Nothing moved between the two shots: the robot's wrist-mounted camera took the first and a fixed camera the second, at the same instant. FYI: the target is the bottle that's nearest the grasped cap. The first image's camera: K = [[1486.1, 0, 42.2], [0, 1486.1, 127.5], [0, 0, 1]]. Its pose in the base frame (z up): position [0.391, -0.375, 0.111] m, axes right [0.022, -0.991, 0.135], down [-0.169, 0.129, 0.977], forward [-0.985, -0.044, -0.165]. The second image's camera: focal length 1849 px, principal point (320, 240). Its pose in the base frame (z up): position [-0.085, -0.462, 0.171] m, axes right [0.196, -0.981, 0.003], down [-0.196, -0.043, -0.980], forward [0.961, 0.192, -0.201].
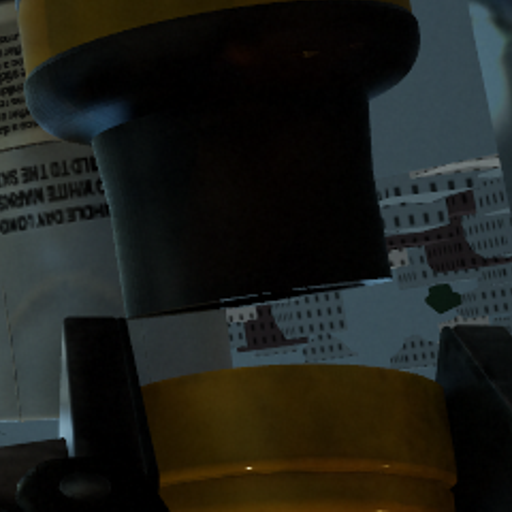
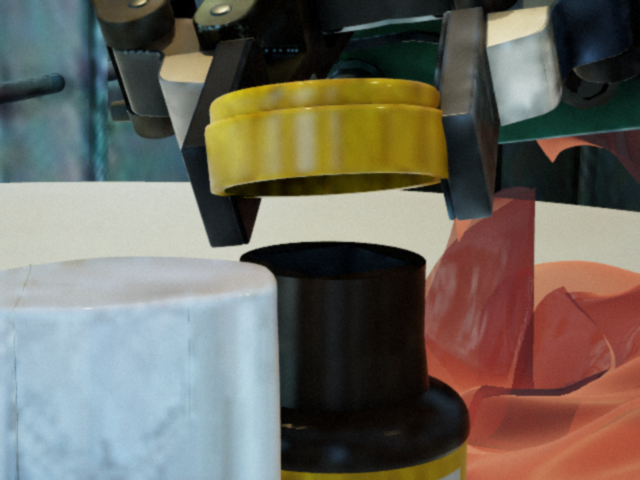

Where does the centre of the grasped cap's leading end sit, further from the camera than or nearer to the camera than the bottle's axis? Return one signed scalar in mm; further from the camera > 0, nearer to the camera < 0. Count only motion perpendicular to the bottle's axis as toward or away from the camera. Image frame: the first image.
-0.2
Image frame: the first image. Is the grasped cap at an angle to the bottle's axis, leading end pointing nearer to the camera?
No
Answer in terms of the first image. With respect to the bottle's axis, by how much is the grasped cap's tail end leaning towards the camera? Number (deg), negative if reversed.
15
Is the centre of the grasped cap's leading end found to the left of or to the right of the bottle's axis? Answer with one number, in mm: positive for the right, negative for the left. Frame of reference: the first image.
-0.6
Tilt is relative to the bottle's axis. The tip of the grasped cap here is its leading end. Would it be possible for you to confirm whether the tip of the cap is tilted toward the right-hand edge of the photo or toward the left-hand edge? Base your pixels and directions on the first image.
It is tilted toward the right-hand edge.
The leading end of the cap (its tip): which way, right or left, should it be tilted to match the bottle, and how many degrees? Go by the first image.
Left, 4°
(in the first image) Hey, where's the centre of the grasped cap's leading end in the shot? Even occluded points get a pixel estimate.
(270, 408)
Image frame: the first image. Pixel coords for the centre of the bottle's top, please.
(258, 300)
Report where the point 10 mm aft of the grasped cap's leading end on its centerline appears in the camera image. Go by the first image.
(278, 495)
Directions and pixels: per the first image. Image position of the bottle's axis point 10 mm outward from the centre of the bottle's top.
(271, 385)
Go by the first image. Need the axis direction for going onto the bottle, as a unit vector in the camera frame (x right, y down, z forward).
[-0.14, -0.98, 0.16]
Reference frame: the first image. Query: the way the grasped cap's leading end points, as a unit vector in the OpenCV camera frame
[-0.02, -0.91, 0.41]
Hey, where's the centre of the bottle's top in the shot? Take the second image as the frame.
(332, 259)
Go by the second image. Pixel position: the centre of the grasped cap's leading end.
(329, 185)
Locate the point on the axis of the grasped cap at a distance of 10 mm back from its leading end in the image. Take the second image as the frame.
(326, 126)
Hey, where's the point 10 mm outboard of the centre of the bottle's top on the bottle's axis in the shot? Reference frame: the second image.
(332, 200)
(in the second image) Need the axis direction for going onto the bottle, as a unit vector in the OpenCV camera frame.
[0.00, 0.98, 0.20]
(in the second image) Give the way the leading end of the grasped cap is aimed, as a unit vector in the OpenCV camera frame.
[0.06, 1.00, -0.06]
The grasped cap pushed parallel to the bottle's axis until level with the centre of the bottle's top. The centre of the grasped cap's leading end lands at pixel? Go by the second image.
(329, 258)
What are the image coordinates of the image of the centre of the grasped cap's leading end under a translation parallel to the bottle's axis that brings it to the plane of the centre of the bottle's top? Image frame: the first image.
(253, 301)
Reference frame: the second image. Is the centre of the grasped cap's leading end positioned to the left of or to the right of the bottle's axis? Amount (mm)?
Left, 0.6 mm
